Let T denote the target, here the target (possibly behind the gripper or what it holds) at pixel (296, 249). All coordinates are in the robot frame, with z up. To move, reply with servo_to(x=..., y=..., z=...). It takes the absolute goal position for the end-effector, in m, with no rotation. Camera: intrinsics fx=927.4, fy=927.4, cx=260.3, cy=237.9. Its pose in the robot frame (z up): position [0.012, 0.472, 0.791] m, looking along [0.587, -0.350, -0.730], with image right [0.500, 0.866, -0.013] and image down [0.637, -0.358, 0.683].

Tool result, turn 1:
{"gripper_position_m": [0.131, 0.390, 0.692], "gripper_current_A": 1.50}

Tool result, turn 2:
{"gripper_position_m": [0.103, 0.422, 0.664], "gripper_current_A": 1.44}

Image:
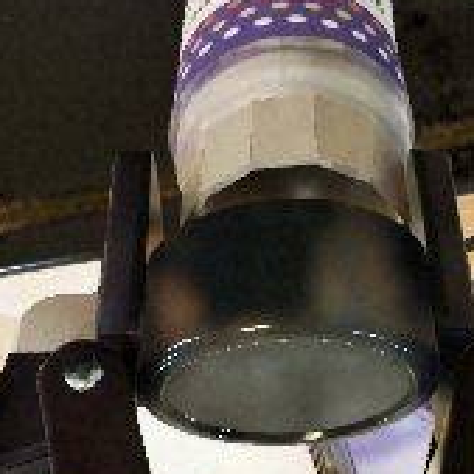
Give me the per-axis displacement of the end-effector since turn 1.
[-0.028, 0.032, -0.028]
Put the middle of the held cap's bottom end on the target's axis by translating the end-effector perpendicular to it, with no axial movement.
servo_to(x=0.106, y=0.422, z=0.664)
